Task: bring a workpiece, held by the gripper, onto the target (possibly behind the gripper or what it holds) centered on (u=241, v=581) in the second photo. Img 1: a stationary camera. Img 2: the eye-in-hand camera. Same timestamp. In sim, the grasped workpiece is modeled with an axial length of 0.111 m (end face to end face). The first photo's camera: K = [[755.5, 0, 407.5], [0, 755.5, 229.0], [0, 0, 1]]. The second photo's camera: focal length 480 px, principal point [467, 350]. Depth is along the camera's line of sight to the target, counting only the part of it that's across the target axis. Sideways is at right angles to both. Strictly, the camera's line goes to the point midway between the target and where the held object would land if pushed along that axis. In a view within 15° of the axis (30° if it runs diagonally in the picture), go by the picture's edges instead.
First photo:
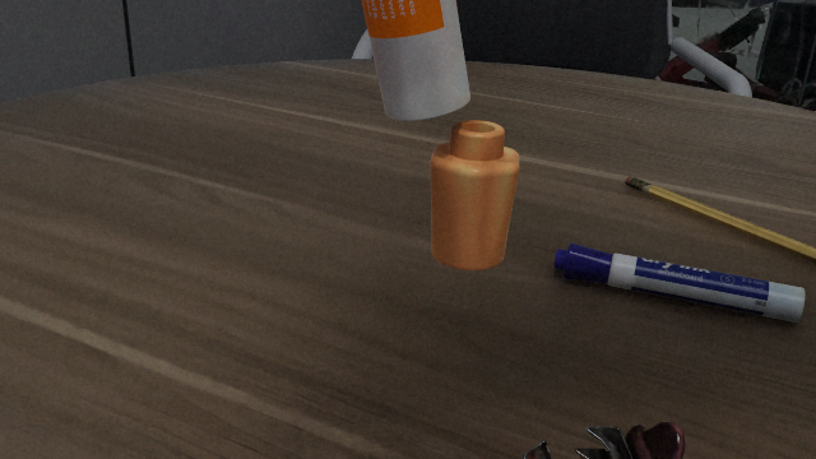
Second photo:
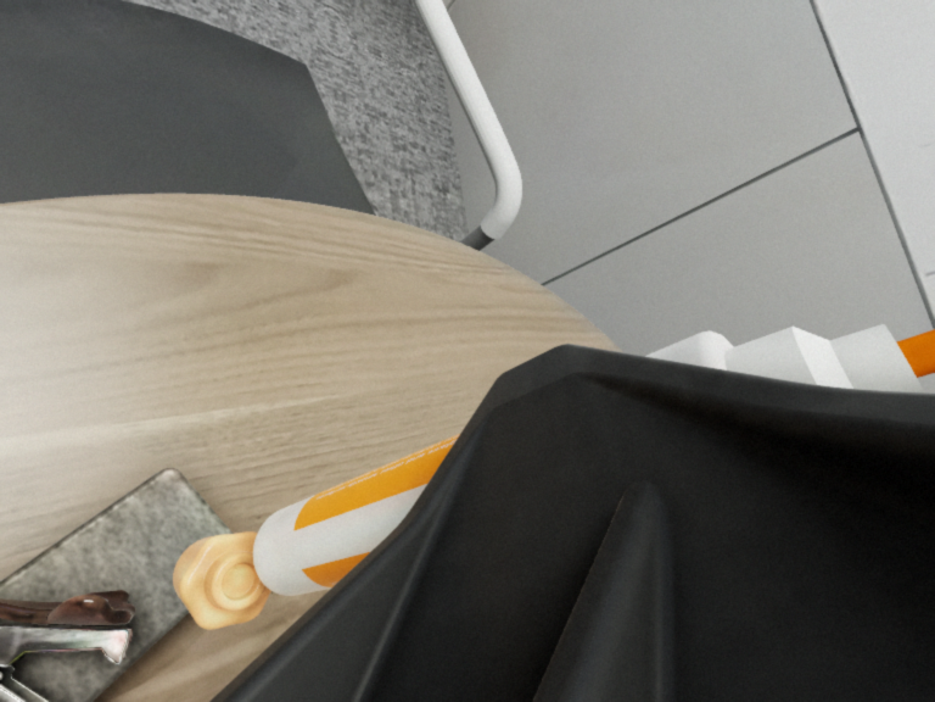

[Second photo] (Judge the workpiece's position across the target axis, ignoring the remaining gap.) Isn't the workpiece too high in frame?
Yes
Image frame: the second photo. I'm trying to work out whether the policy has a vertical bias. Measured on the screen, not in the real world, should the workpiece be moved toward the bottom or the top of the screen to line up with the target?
Bottom
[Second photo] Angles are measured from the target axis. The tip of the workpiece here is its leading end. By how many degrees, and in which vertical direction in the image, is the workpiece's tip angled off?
12° down
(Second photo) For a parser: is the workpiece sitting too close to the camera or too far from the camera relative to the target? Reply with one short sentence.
It is too far from the camera.
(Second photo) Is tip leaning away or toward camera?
toward
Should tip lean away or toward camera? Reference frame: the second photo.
away
